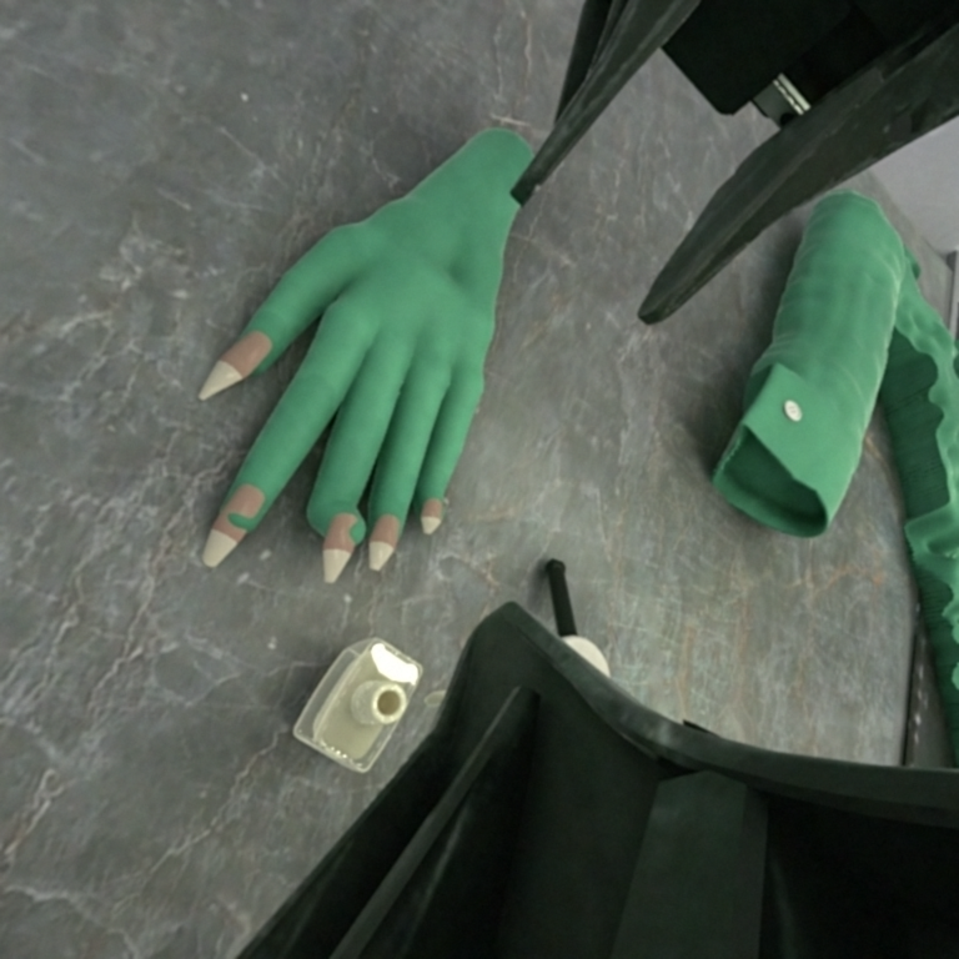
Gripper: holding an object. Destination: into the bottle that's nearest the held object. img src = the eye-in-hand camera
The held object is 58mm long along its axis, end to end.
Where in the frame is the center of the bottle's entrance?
[388, 702]
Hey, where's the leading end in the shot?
[428, 699]
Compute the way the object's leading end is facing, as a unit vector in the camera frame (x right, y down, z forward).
[-0.55, 0.34, 0.77]
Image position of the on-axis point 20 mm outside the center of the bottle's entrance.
[418, 702]
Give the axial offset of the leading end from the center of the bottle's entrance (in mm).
22
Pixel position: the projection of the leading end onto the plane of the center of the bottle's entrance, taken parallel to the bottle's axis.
[394, 700]
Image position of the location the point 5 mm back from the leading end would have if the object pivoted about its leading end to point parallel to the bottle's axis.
[437, 699]
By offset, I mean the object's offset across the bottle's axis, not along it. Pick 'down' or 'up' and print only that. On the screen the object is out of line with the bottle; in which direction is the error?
up
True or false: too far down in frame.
False
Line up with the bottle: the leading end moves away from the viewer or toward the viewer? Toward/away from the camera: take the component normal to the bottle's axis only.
Toward
